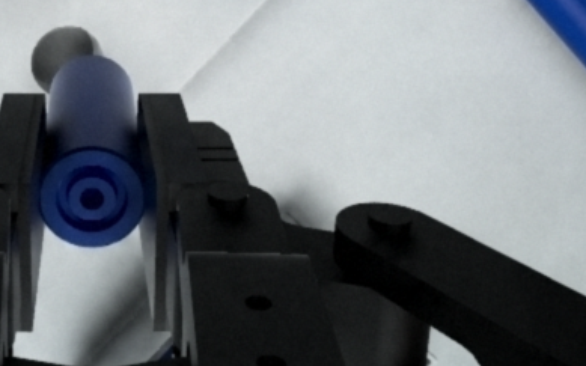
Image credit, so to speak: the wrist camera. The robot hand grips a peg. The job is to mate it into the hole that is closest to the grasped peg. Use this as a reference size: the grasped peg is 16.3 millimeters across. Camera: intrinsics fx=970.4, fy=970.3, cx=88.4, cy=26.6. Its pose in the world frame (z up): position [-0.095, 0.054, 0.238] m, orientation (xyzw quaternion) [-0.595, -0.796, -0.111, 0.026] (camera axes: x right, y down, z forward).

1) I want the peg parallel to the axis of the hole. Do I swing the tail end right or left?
Right
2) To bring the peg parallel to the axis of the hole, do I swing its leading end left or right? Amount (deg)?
Left, 10 deg
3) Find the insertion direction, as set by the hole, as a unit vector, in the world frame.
[0.00, 0.00, -1.00]
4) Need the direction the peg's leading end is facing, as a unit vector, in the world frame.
[-0.15, 0.14, -0.98]
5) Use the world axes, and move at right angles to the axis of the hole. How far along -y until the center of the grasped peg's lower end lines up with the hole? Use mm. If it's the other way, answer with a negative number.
0
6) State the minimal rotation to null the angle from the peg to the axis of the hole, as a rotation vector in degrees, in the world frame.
[-8, -9, 0]
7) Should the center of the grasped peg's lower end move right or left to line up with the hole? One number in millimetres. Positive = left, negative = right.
0
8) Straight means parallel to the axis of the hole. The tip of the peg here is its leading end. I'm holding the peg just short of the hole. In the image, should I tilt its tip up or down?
Down
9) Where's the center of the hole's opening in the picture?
(67, 62)
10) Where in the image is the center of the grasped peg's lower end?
(91, 94)
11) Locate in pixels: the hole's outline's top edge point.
(67, 25)
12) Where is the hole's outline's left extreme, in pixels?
(31, 63)
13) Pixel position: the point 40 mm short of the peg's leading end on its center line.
(91, 175)
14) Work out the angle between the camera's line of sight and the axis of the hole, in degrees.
14 deg
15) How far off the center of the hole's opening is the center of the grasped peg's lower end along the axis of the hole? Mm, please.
Can't tell exactly from nearly end-on: roughly 28 to 52 mm. A look from the side would settle it.
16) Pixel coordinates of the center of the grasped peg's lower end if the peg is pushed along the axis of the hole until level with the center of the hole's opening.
(65, 62)
